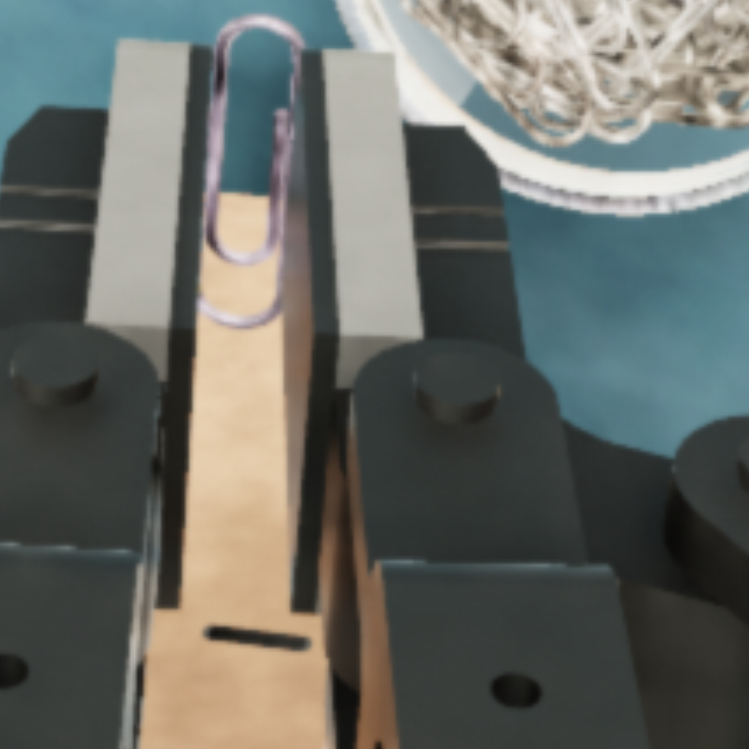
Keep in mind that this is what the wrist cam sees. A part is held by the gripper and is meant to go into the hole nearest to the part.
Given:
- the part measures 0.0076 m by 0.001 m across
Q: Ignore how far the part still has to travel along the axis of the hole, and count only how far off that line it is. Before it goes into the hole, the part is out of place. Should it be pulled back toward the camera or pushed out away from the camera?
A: Pushed out

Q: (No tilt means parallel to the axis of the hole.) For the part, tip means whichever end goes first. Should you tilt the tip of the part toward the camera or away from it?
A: toward

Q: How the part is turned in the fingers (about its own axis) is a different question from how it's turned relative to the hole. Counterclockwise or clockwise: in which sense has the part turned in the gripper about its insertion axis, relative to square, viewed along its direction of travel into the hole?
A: Clockwise

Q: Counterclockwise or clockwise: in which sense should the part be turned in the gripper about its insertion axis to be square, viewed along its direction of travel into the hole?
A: Counterclockwise

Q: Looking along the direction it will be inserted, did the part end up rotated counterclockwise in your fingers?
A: No

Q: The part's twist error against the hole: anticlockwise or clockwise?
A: The twist error is anticlockwise.

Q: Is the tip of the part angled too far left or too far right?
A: Too far left
